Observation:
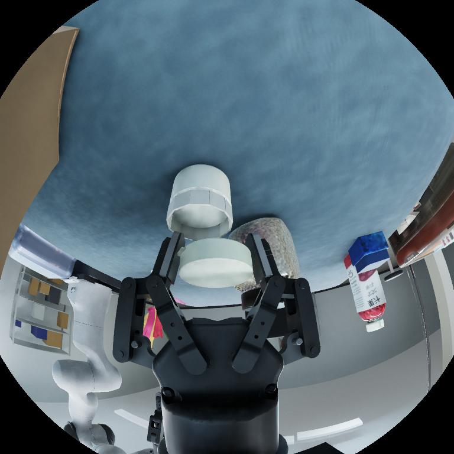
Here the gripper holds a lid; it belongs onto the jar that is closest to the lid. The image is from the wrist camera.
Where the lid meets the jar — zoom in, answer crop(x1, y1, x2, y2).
crop(140, 170, 300, 330)
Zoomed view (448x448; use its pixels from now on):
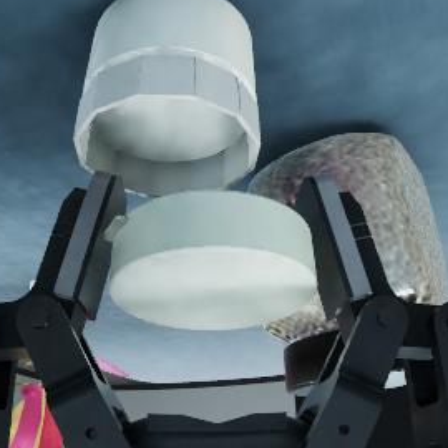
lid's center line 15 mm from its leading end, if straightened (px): (213, 296)
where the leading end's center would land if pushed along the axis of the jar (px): (211, 174)
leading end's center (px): (212, 244)
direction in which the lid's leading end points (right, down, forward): [-0.05, -0.79, 0.61]
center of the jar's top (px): (166, 154)
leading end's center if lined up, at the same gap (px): (164, 227)
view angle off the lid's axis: 61.6°
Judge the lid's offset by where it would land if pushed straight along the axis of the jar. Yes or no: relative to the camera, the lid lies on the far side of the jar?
Yes
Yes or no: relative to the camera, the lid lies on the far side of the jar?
Yes
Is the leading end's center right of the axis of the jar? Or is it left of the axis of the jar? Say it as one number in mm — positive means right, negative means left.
12.7
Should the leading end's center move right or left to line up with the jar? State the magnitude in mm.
left, 12.7 mm
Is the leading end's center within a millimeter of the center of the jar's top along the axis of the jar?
no
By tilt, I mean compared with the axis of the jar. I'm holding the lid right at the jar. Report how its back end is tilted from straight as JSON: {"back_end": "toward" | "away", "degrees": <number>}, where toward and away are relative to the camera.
{"back_end": "toward", "degrees": 5.1}
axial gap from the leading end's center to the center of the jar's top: 22.2 mm
